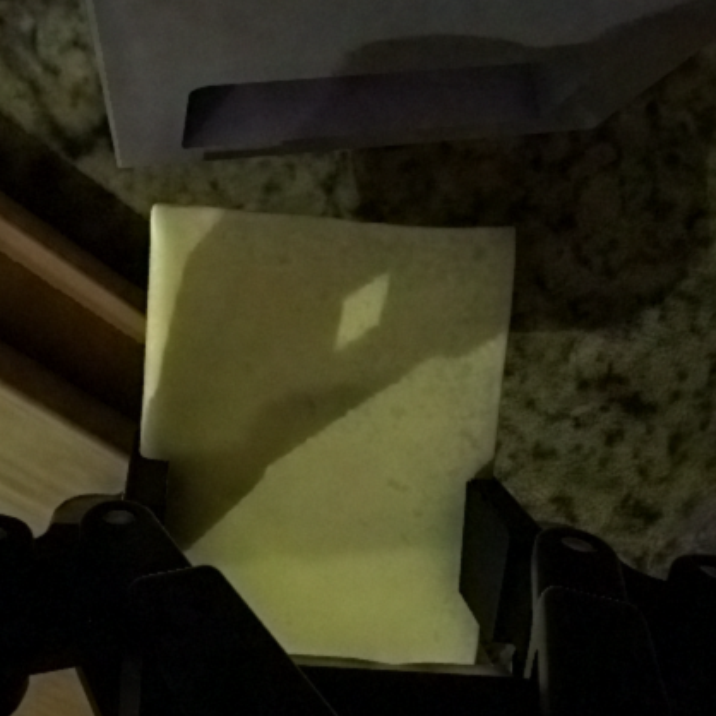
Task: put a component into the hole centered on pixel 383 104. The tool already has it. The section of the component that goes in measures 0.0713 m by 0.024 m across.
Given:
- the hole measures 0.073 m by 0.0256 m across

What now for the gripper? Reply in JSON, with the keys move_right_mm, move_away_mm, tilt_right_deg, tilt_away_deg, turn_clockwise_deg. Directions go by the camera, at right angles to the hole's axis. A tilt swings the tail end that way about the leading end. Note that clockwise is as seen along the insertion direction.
{"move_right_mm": 13.7, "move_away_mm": -16.3, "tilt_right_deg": 12, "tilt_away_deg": -10, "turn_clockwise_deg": 2}
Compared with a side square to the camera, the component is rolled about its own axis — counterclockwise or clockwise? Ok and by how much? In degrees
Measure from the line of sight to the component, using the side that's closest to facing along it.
clockwise, 10°
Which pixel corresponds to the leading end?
[325, 217]
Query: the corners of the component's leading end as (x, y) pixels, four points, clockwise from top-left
[151, 201], [520, 225], [473, 231], [156, 210]
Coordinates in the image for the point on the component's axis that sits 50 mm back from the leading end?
[308, 460]
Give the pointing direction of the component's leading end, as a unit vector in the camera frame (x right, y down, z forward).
[0.06, -1.00, -0.05]
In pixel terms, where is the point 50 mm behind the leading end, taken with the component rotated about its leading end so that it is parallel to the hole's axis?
[360, 468]
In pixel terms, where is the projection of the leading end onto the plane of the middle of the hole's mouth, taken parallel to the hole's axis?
[316, 150]
